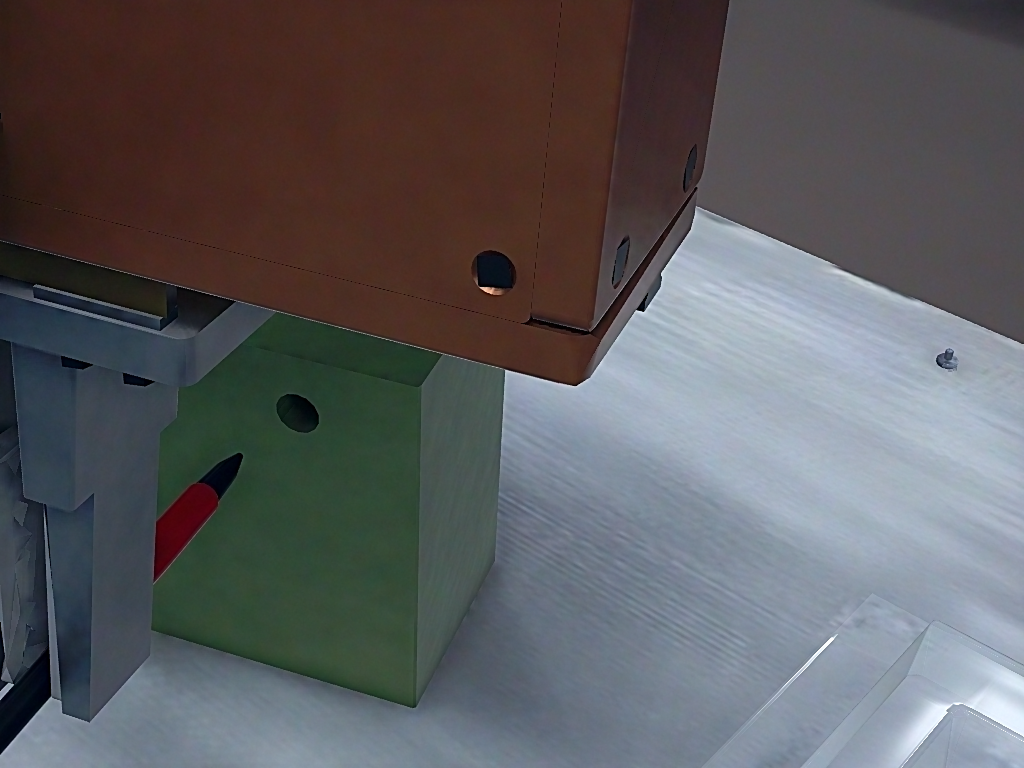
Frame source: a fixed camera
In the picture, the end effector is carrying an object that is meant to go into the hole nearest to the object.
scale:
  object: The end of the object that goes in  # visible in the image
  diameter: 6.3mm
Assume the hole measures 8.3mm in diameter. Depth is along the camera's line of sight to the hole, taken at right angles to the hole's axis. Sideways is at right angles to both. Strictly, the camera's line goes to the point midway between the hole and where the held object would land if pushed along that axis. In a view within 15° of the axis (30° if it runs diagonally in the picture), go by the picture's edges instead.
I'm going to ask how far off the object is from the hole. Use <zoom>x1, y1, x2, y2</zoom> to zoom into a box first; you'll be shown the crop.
<zoom>120, 330, 390, 600</zoom>
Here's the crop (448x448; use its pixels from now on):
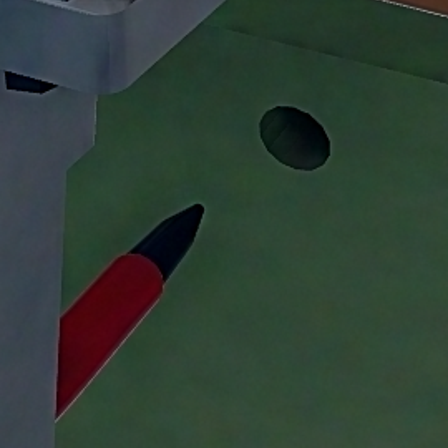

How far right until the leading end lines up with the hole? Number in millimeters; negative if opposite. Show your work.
Leading end at (199, 208), hole at (294, 138)
Gap along the axis ≈ 14.3 mm
Pushed straight in, it lands at (260, 131)
Its miss has a component of 31.1 px left
Scale that way ≈ 9.43 px/mm
Offset = 31.1 / 9.43 = 3.3 mm
Final answer: 3.3
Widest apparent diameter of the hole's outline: 77 px
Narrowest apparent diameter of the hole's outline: 55 px
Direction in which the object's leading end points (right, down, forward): [0.35, -0.51, 0.79]
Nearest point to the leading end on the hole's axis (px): (234, 216)
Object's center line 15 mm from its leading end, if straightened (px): (129, 296)
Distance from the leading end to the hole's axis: 4.0 mm
